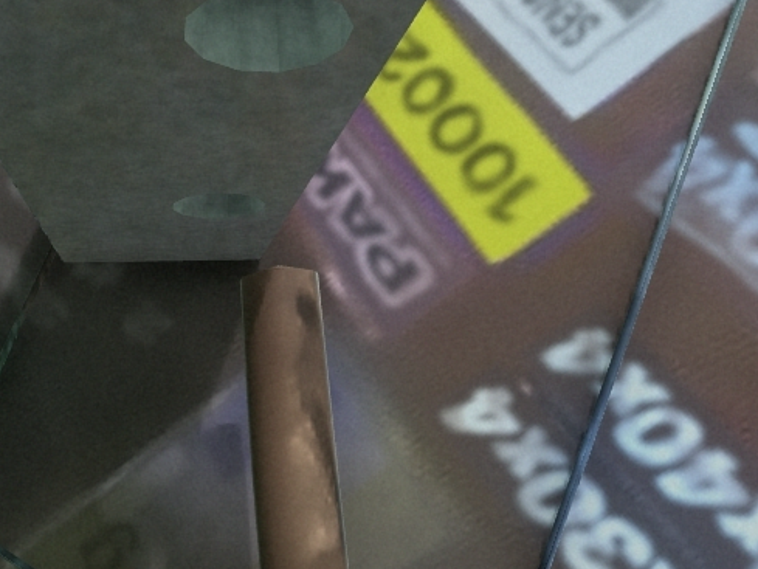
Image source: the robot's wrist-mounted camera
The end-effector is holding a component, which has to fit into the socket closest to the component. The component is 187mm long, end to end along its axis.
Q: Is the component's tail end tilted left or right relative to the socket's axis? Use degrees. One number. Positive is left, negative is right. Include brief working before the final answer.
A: Leading end at [280, 265]
30 mm back along its center line: [290, 438]
If it were straight, that would be at [288, 439]
The difference has a component of 1.6 px right
At about 5.9 px/mm, that's 1.6 / 5.9 = 0.3 mm
Its tail end leans asin(0.3 / 30) = 1° that way, so its leading end points left
Answer: -1

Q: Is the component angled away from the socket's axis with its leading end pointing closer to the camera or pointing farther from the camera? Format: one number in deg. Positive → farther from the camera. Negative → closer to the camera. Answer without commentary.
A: 0

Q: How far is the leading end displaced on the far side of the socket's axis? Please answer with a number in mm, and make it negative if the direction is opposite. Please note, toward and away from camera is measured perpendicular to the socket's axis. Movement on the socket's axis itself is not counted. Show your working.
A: Leading end at [280, 265], socket at [219, 206]
Gap along the axis ≈ 9.0 mm
Pushed straight in, it lands at [277, 217]
Its miss has a component of 13.0 px farther from the camera
Scale that way ≈ 1.53 px/mm
Offset = 13.0 / 1.53 = 8.5 mm
Answer: 8.5

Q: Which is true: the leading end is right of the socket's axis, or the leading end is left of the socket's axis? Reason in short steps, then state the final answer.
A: Leading end at [280, 265], socket at [219, 206]
Gap along the axis ≈ 9.0 mm
Pushed straight in, it lands at [277, 217]
Its miss has a component of 58.0 px right
Scale that way ≈ 5.63 px/mm
Offset = 58.0 / 5.63 = 10.3 mm
Answer: Right
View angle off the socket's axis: 74°
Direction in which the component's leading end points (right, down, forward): [-0.07, -0.96, 0.27]
